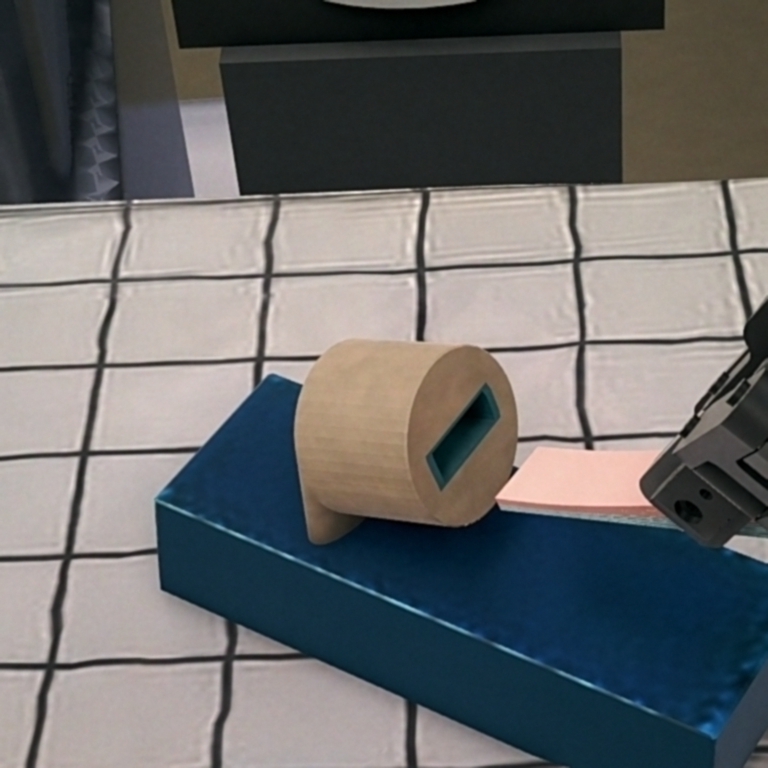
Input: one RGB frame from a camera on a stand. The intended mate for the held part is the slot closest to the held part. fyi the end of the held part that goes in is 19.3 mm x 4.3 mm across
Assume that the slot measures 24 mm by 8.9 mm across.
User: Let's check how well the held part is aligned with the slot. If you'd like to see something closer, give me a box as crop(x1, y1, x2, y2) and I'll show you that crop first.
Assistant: crop(350, 250, 710, 610)
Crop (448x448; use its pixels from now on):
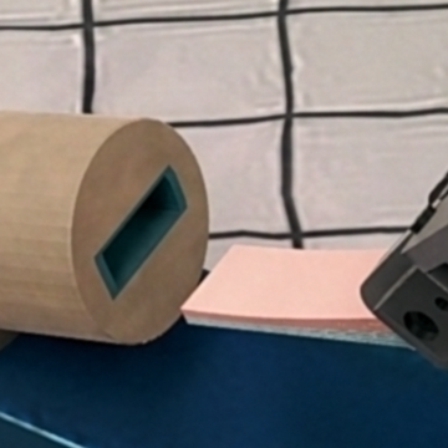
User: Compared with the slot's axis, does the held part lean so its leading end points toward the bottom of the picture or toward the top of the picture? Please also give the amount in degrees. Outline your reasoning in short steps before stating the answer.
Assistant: Leading end at (210, 283)
30 mm back along its center line: (342, 289)
If it were straight, that would be at (346, 297)
The difference has a component of 8.1 px toward the top of the picture
At about 5.64 px/mm, that's 8.1 / 5.64 = 1.4 mm
Its tail end leans asin(1.4 / 30) = 3° that way, so its leading end points toward the bottom of the picture
So: 3 degrees down
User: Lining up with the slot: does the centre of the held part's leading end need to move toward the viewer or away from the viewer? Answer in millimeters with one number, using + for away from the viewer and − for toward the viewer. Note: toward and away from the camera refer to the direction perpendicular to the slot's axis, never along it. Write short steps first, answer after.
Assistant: Leading end at (210, 283), slot at (142, 231)
Gap along the axis ≈ 18.1 mm
Pushed straight in, it lands at (133, 275)
Its miss has a component of 4.6 px toward the viewer
Scale that way ≈ 3.26 px/mm
Offset = 4.6 / 3.26 = 1.4 mm
So: 1.4
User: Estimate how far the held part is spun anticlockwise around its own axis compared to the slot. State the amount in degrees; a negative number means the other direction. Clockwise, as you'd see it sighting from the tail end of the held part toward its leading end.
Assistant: -1
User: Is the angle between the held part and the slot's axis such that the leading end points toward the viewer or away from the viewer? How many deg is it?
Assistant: 3 degrees away
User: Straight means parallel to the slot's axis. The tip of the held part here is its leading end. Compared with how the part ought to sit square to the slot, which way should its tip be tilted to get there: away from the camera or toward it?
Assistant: Toward it
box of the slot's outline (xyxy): [101, 173, 181, 289]
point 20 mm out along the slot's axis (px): (227, 238)
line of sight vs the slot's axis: 52 degrees
